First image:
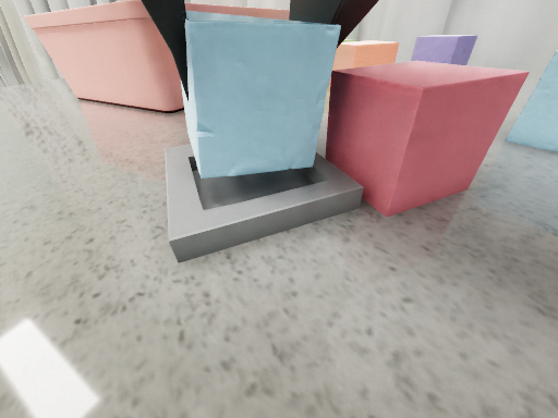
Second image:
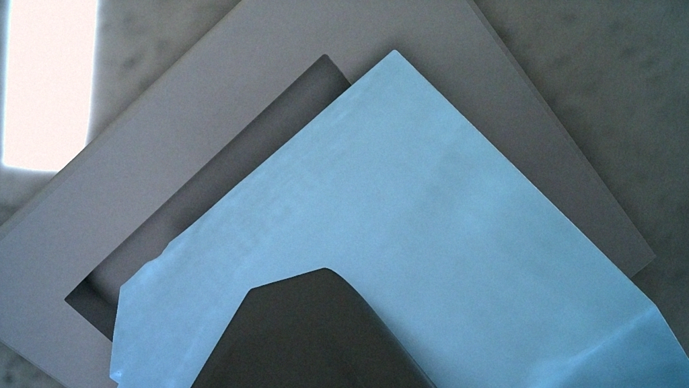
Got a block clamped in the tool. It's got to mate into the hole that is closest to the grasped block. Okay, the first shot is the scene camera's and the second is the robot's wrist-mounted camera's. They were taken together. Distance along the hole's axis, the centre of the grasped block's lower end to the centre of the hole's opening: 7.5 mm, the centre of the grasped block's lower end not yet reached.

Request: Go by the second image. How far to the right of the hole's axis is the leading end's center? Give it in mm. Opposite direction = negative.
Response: 9.5
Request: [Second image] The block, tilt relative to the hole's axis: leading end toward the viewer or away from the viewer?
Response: toward
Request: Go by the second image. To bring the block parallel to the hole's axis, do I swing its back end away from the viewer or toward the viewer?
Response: toward
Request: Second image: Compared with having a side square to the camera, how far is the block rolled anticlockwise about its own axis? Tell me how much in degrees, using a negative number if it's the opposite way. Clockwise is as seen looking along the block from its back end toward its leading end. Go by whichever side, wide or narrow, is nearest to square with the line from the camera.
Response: 22
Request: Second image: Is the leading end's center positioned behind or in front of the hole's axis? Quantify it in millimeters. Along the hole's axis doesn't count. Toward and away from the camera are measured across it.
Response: in front, 3.8 mm
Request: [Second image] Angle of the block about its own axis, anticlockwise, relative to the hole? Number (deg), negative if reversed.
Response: -1
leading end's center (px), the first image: [245, 148]
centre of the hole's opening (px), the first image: [251, 167]
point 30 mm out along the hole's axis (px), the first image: [244, 114]
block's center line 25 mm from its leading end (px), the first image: [245, 104]
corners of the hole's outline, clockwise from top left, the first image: [188, 157], [281, 139], [328, 180], [201, 212]
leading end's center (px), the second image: [362, 284]
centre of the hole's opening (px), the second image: [311, 298]
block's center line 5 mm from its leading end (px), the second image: [368, 301]
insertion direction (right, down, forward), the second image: [-0.17, -0.35, 0.92]
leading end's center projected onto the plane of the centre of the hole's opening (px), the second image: [354, 265]
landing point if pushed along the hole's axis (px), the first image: [247, 160]
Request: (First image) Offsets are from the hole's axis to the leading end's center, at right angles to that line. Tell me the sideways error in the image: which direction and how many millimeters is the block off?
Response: Left, 1.8 mm
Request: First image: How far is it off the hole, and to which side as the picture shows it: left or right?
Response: 1.8 mm to the left
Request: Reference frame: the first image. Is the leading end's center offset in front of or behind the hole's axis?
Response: behind
